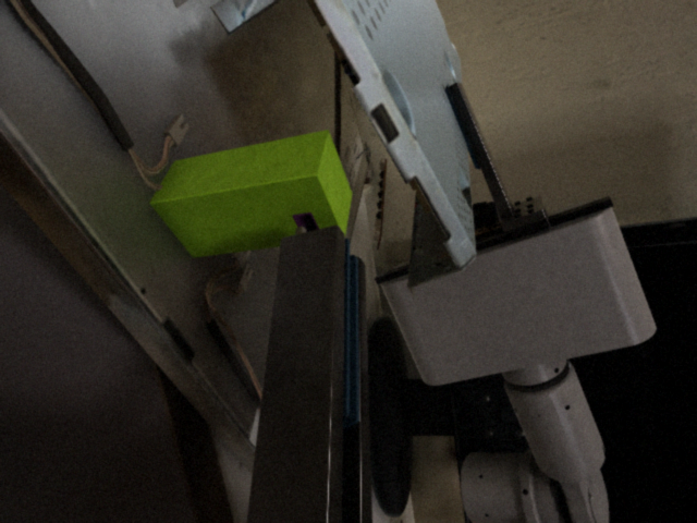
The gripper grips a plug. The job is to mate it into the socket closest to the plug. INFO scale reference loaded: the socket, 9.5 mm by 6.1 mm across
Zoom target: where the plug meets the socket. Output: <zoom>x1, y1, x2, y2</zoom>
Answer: <zoom>270, 170, 380, 280</zoom>
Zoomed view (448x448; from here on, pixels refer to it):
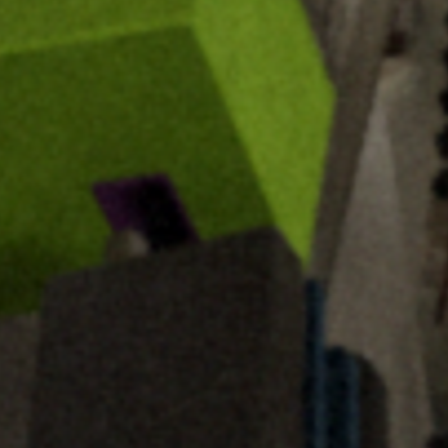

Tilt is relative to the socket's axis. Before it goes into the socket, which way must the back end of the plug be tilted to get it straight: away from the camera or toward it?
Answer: The back end must be tilted 7° toward the camera.

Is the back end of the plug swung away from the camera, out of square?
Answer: Yes

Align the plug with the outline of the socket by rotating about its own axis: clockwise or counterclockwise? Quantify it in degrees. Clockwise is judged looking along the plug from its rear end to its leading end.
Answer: 16 deg clockwise

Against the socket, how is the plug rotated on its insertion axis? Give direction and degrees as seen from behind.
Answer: Anticlockwise 16°

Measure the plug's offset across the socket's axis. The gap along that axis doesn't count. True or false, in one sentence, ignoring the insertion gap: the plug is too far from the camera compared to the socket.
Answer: False, it is not too far from the camera.

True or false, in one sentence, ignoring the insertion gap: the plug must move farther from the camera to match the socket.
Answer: True, it must move farther from the camera.

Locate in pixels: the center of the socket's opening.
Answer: [151, 225]

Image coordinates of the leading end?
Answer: [141, 252]

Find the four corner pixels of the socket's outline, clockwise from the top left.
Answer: [98, 190], [164, 181], [202, 258], [138, 267]

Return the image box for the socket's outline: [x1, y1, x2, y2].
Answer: [98, 181, 202, 267]

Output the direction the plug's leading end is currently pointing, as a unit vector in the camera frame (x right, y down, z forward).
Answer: [0.08, -0.84, 0.54]

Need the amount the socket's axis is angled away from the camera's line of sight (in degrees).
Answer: 46

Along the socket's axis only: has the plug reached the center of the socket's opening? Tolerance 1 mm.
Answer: no

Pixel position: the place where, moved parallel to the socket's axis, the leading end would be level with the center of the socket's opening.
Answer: [155, 197]

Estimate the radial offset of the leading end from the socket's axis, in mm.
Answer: 3.5
